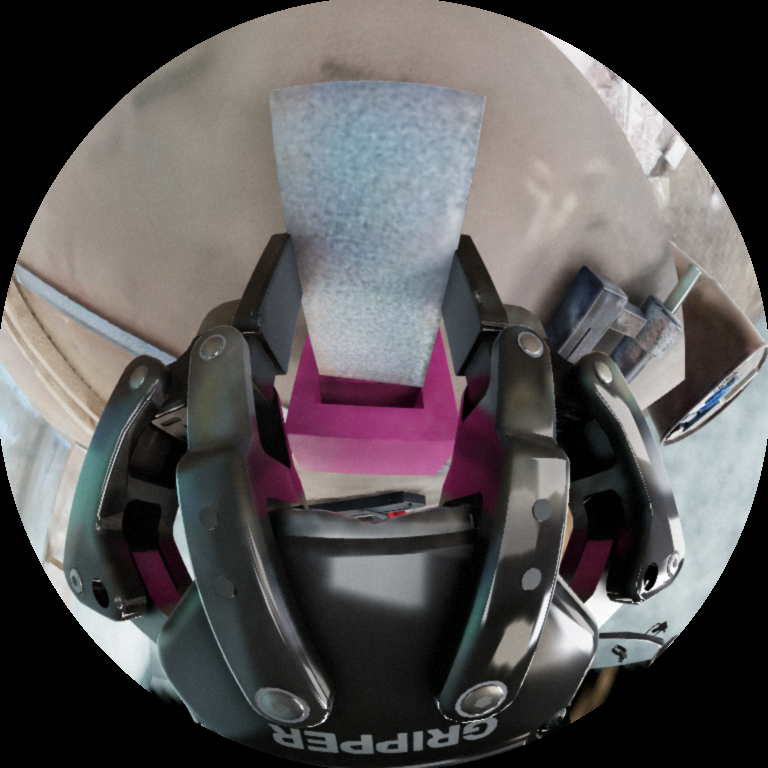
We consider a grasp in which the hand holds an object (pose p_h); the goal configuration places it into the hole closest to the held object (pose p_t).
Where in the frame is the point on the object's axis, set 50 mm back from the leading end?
[372, 278]

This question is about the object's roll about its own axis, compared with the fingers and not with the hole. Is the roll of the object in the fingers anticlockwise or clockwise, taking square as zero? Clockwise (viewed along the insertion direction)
Clockwise

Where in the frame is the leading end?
[371, 374]

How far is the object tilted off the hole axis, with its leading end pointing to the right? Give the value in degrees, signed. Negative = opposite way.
3

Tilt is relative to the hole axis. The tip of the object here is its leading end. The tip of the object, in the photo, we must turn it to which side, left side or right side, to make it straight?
left

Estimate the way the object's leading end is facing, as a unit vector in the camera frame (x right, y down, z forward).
[-0.04, 0.56, 0.82]

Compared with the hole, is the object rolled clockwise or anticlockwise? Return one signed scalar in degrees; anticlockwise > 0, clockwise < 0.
-7

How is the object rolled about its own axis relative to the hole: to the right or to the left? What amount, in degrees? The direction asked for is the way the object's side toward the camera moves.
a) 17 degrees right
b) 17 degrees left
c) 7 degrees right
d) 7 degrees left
d

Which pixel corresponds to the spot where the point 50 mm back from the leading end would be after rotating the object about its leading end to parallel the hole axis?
[382, 274]

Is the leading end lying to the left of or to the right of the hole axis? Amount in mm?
Left, 0.3 mm

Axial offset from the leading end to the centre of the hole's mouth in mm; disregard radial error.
13.4 mm

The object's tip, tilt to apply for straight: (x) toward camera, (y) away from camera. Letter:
x

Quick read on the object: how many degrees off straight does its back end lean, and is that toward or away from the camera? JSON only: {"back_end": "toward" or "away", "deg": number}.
{"back_end": "toward", "deg": 4}

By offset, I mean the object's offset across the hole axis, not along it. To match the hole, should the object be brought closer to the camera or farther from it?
Closer

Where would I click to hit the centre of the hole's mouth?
[369, 394]

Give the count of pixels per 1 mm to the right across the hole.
2.1

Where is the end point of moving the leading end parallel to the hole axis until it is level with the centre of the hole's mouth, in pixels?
[369, 391]
